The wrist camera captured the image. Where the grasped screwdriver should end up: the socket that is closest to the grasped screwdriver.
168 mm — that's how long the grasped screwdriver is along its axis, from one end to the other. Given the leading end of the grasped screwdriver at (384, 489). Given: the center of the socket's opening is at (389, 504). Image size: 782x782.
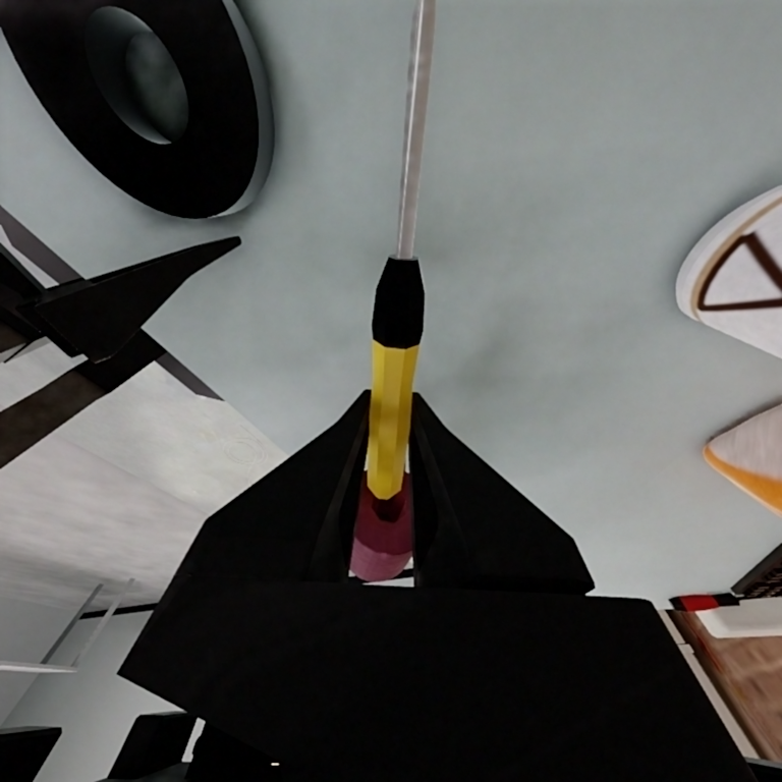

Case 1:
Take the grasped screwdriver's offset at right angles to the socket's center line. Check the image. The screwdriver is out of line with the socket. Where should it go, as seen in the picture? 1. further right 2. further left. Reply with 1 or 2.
1
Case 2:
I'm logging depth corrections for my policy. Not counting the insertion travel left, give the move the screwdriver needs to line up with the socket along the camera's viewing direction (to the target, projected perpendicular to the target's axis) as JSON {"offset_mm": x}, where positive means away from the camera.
{"offset_mm": -5.7}
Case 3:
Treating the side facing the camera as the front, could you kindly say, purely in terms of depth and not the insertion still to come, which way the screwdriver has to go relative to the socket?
Toward the front
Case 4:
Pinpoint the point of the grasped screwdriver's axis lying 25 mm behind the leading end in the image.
(386, 463)
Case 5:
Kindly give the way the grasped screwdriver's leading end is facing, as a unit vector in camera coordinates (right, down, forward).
[-0.06, 0.78, 0.62]
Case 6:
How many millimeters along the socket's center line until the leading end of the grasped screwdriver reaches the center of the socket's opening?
1.8 mm
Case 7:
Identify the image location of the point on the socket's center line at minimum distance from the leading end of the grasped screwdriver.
(389, 502)
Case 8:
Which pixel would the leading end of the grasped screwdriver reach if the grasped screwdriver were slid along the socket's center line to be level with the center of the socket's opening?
(383, 491)
